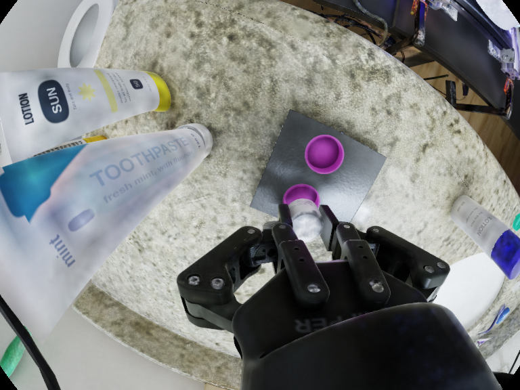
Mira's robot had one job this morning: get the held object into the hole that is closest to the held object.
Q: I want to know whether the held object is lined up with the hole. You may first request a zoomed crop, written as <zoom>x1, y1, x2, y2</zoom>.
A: <zoom>240, 140, 340, 240</zoom>
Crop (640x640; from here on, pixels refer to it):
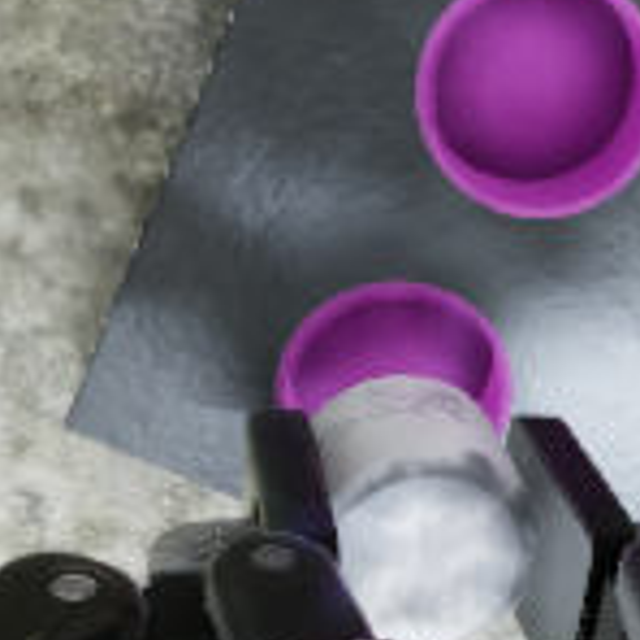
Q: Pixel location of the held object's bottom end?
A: (396, 478)
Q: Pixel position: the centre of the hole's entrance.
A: (394, 395)
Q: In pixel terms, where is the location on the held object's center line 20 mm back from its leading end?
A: (421, 556)
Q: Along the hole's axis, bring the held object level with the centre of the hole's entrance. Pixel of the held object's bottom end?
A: (390, 424)
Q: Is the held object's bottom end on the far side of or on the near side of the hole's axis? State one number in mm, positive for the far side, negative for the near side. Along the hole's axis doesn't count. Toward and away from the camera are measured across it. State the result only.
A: +4
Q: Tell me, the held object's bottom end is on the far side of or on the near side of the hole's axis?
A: Far side
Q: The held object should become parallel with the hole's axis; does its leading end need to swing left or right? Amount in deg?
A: Right, 6°
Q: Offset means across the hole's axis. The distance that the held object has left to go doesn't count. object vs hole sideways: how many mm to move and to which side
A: 1 mm, right
